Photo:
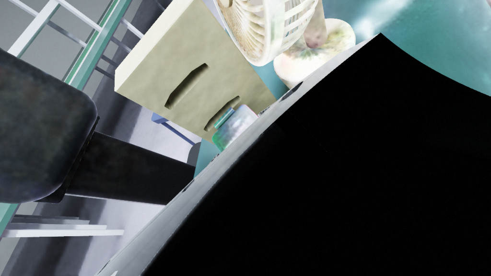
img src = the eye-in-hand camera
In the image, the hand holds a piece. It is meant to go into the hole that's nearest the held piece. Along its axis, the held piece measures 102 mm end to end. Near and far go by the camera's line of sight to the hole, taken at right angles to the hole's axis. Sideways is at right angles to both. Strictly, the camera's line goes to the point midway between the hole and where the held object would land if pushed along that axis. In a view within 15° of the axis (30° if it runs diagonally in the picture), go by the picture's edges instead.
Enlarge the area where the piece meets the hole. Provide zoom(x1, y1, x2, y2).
zoom(180, 50, 280, 150)
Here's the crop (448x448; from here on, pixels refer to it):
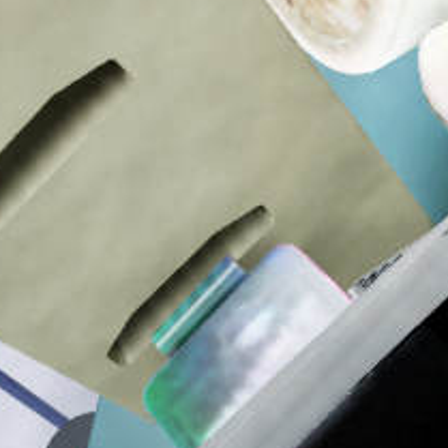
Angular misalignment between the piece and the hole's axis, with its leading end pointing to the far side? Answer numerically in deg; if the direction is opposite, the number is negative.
-11
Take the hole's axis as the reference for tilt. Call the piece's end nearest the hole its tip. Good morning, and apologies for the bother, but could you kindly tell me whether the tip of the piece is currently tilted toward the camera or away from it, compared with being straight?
Toward
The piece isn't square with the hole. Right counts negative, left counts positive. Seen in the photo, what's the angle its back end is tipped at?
-7°
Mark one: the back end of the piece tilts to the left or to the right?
right
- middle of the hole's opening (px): (186, 285)
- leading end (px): (193, 297)
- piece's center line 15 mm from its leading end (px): (229, 338)
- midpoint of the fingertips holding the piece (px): (304, 422)
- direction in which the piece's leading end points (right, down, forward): [-0.59, -0.66, 0.47]
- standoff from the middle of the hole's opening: 5.0 mm
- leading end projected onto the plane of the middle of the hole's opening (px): (185, 285)
